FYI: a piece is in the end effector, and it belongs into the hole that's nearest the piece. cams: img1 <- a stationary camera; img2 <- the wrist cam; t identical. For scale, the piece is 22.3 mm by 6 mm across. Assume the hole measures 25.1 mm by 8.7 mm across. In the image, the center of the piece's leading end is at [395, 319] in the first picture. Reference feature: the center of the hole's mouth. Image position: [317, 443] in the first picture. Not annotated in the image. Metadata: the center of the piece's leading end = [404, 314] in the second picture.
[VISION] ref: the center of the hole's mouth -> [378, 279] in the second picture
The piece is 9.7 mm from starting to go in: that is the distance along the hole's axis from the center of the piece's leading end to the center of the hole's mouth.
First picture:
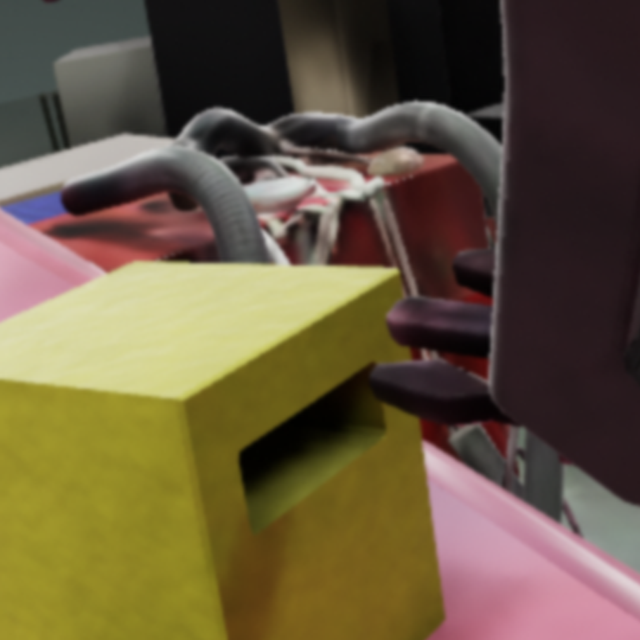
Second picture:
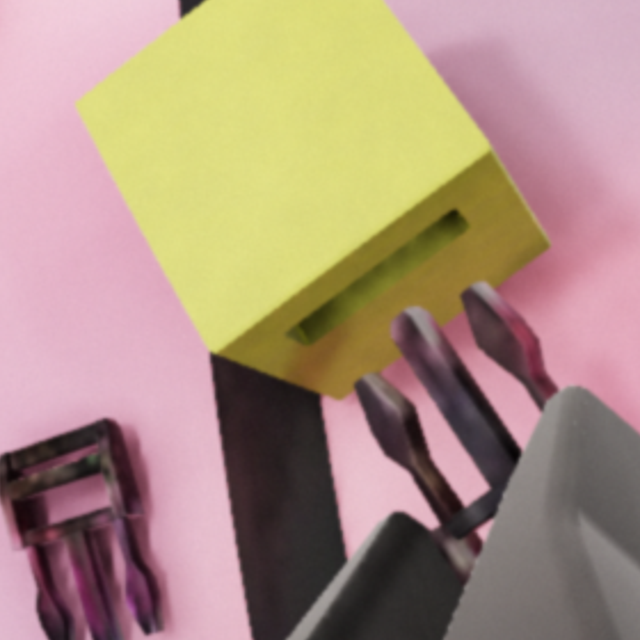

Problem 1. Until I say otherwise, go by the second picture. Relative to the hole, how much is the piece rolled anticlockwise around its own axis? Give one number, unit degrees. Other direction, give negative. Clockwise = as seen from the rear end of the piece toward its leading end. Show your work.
Across its leading end, its midline runs from [390, 326] to [417, 303]
Matched to the hole, that would run from [388, 325] to [420, 303]
So it's rolled about 21° anticlockwise
So: 21
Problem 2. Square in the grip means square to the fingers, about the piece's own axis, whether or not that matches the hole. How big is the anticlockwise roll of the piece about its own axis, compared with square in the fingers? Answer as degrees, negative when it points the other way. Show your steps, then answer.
Across its leading end, its midline runs from [390, 326] to [417, 303]
Square in the fingers, that would run from [390, 326] to [418, 303]
So it's rolled about 2° anticlockwise
So: 2
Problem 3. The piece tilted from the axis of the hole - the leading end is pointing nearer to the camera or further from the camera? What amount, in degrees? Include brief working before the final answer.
If it were straight, the piece would be seen about 72° from end-on
It's seen about 76° from end-on
Its rear end leans 76 - 72 = 4° further from the camera, so its leading end points nearer to the camera
So: 4° nearer
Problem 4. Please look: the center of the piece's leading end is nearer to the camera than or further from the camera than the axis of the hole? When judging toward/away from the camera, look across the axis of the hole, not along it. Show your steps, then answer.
The second picture: leading end at [404, 314], hole at [378, 279]
The first picture: leading end at [395, 319], hole at [317, 443]
Let g be the gap along the axis, d the offset away from the second picture's camera, and s the offset to the right in the second picture
s ≈ 0.2 mm
In the second picture it looks 4.5 mm out along the axis: 0.94 g + 0.35 d = 4.5
In the first picture it looks -12.3 mm across the axis (down is positive): 0.94 d - 0.34 s = -12.3
Solving: g = 9.6 mm, d = -13.0 mm
So: nearer
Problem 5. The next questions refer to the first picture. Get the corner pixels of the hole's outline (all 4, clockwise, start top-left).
[237, 452], [376, 359], [387, 435], [252, 537]
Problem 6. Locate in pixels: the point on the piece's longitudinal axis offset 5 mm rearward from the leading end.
[443, 326]
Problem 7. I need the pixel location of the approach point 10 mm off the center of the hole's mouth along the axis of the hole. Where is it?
[406, 454]
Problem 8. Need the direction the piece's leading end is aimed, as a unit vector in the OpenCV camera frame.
[-0.75, -0.12, 0.65]
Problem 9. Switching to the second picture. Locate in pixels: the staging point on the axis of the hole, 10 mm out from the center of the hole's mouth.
[423, 347]
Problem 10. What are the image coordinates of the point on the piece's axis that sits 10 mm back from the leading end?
[455, 393]
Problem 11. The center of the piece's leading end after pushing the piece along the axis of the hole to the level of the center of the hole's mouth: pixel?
[356, 243]
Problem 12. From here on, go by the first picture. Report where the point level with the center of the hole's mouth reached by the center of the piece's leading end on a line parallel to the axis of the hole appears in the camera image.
[309, 314]
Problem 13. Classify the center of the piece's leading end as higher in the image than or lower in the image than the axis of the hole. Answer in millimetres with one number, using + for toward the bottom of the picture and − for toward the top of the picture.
-12.6
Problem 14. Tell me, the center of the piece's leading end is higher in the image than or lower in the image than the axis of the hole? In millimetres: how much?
12.6 mm higher
